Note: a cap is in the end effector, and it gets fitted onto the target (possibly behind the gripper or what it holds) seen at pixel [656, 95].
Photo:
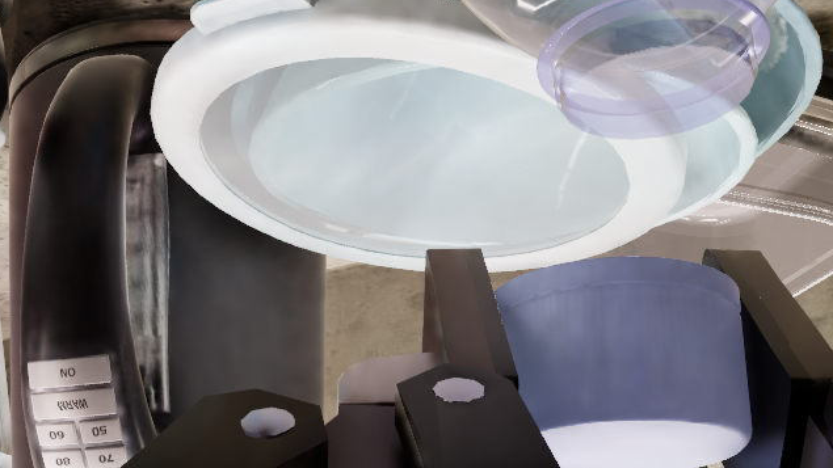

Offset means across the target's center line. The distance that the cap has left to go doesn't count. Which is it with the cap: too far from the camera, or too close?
Too close to the camera, 5 mm.
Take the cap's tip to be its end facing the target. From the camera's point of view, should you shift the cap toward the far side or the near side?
The far side
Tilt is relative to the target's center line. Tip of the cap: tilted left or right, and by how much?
Right by 3°
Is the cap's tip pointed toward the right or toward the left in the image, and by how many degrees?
Toward the right, 3°
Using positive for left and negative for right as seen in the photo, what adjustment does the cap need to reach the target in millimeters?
-9 mm
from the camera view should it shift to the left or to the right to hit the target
to the right
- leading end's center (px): [610, 301]
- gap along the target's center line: 30 mm
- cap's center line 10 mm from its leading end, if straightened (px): [621, 380]
